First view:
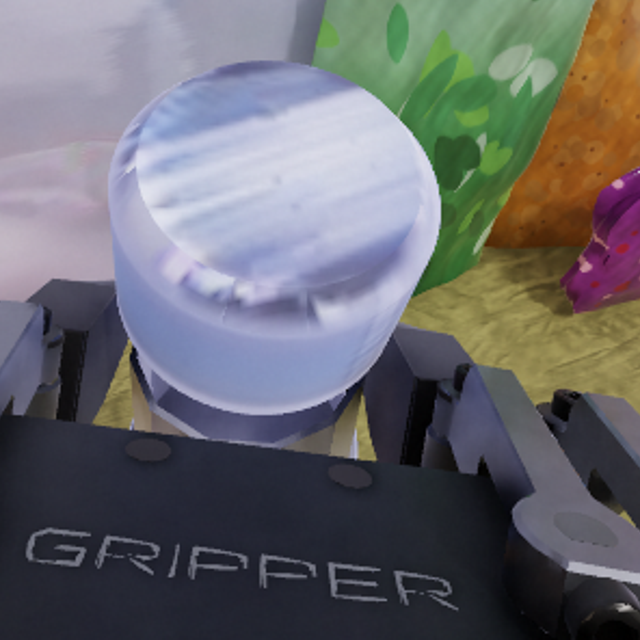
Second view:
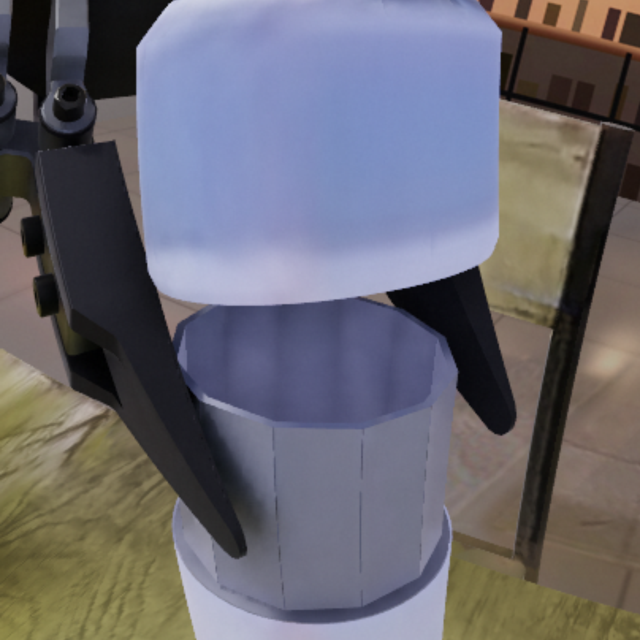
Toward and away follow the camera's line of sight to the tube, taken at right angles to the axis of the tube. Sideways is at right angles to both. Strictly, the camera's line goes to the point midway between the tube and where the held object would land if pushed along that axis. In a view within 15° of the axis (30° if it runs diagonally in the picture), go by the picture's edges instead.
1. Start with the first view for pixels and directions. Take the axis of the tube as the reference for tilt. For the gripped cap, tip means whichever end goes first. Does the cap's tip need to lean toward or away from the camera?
It needs to lean toward the camera.

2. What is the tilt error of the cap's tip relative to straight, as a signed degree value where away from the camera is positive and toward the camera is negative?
+13°

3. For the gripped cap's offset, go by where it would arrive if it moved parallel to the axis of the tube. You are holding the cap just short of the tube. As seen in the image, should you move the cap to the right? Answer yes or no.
No

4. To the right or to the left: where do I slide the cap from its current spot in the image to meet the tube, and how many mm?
To the left, 0.7 mm

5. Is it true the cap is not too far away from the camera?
No

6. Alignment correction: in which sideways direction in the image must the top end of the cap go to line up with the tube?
Left
